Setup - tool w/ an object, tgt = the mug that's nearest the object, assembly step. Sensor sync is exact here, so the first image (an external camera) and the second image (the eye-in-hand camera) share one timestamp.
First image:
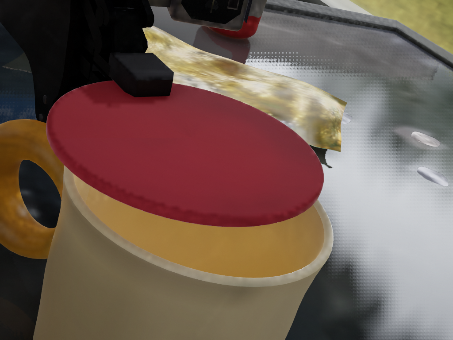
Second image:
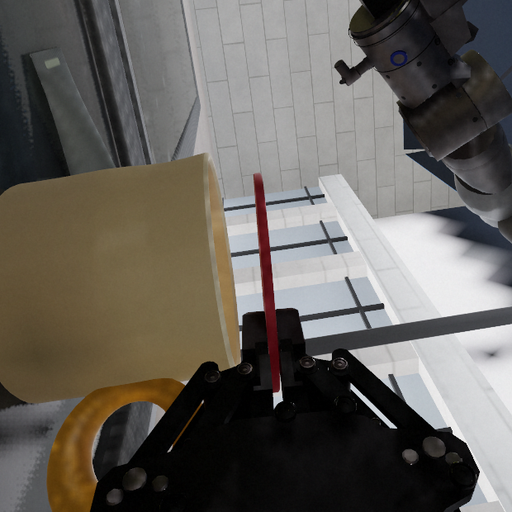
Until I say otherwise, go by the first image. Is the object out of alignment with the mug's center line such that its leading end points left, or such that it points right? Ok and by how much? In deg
3 degrees right
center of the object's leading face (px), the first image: (188, 146)
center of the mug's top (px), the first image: (204, 190)
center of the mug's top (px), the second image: (225, 261)
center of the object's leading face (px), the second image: (261, 279)
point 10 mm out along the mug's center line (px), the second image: (249, 257)
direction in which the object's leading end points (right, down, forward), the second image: [-0.99, 0.08, -0.06]
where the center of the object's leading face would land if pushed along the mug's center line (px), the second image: (228, 284)
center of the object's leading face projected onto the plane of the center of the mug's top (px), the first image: (176, 182)
